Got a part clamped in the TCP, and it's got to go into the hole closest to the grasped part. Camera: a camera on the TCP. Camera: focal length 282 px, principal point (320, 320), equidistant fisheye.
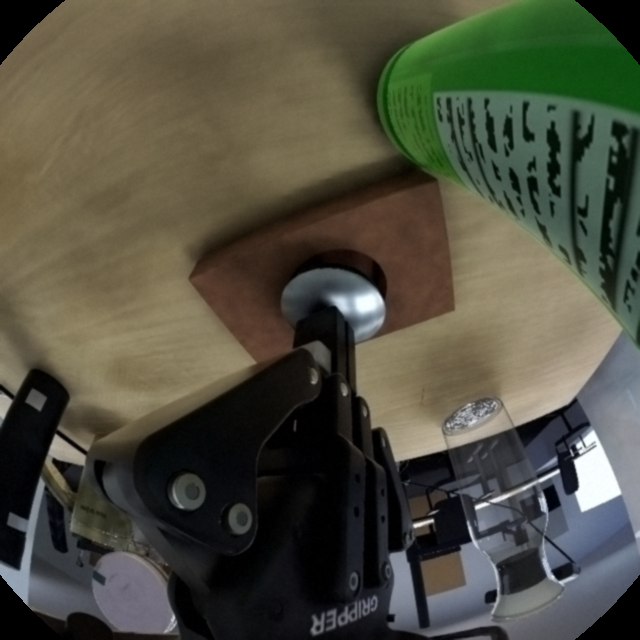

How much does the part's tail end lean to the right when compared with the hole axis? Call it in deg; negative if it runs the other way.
-13.5
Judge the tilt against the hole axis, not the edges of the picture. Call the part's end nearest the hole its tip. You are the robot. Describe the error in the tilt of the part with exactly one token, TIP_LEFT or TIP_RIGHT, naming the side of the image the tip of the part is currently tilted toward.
TIP_RIGHT
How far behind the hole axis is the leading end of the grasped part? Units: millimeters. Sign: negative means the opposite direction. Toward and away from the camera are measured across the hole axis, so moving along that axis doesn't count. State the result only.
-1.0
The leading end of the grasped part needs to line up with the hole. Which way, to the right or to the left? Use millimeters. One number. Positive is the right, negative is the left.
2.5
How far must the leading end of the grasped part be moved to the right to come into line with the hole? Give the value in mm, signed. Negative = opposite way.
2.5
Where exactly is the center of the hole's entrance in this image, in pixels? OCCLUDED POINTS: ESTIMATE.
(338, 294)
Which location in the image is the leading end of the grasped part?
(334, 300)
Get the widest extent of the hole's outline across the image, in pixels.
100 px
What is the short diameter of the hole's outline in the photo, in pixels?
80 px
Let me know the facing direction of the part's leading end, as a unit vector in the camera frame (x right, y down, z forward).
[0.15, -0.71, 0.69]
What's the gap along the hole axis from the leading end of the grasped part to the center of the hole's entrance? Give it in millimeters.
6.0 mm
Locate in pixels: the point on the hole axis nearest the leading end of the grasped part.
(339, 301)
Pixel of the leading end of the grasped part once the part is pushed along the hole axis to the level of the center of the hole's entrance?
(333, 293)
